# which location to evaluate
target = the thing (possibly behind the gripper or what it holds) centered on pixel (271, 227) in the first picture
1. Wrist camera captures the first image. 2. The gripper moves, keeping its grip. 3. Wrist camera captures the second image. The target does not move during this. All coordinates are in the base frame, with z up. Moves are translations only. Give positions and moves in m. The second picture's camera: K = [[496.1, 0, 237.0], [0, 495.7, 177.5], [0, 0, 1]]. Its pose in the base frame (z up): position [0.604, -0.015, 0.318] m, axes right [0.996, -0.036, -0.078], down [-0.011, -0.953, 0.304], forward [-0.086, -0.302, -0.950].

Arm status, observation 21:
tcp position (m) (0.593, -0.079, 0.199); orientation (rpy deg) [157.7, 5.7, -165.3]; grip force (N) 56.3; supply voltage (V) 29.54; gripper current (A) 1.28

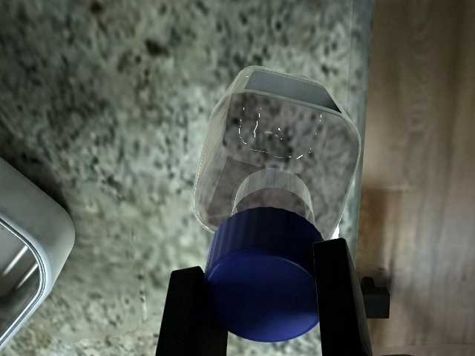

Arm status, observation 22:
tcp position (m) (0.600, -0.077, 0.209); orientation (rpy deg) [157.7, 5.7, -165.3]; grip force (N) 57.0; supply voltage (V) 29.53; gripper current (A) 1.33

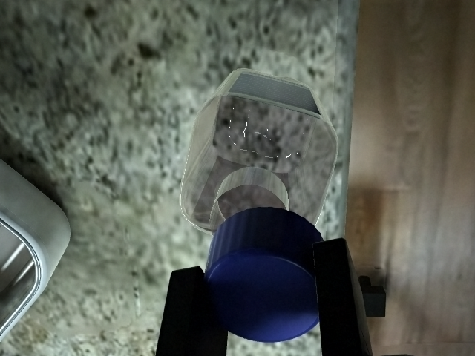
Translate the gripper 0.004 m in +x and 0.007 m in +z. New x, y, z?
(0.604, -0.077, 0.216)
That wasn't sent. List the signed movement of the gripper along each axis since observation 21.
(0.007, 0.002, 0.010)
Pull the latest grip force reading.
57.0 N
